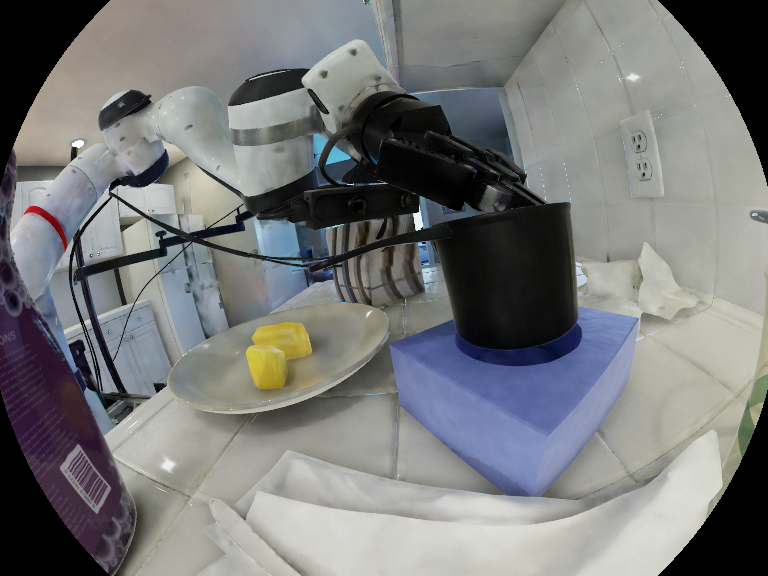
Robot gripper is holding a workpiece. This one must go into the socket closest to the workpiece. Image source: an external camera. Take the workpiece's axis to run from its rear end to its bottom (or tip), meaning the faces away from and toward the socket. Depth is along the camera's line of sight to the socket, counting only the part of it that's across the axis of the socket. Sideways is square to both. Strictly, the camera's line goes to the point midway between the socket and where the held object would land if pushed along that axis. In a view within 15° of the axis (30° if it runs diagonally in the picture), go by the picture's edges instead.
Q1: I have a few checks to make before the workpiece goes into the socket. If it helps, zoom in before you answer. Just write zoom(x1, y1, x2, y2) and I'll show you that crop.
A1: zoom(390, 160, 670, 440)
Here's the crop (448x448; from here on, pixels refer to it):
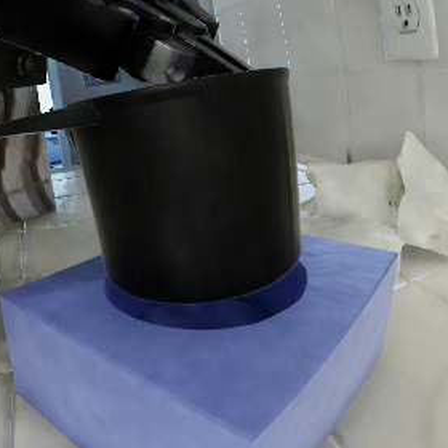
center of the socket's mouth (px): [206, 275]
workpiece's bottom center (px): [204, 266]
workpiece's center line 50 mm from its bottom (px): [184, 122]
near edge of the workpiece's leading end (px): [203, 307]
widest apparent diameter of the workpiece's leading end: 186 px
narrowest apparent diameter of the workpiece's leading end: 68 px
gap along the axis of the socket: 3 mm
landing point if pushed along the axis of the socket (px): [204, 275]
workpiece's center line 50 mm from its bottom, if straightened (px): [195, 121]

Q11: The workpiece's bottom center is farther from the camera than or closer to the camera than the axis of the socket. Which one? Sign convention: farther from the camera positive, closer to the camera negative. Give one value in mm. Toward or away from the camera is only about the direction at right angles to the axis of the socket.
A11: 0

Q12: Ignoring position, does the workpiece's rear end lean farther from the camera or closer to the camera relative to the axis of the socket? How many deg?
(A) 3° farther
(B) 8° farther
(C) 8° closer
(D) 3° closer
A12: A

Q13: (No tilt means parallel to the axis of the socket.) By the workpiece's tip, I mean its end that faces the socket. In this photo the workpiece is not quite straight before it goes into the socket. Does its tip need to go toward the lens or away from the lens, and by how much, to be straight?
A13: Away from the lens, 3°

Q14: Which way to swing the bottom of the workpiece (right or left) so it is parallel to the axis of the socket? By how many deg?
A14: left, 4°
